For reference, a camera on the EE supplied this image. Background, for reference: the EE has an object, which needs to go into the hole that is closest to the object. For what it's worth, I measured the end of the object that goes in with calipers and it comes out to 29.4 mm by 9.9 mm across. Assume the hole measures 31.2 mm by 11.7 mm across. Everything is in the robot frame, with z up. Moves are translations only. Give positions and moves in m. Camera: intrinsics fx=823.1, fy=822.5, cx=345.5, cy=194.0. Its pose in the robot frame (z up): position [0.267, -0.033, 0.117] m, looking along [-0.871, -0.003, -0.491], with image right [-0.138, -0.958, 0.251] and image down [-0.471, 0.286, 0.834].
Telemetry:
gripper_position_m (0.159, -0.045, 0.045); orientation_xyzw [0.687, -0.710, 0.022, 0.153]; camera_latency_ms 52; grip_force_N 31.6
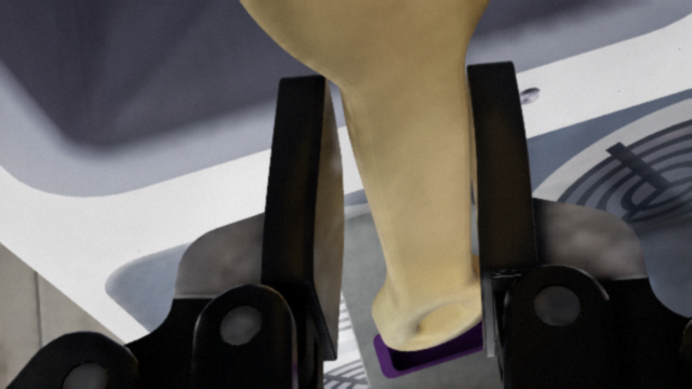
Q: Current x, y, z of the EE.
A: (0.159, -0.045, 0.045)
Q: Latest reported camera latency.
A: 52 ms
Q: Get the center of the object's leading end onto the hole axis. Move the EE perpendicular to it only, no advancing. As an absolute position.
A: (0.159, -0.047, 0.037)
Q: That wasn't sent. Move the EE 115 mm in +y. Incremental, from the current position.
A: (0.000, 0.115, 0.000)
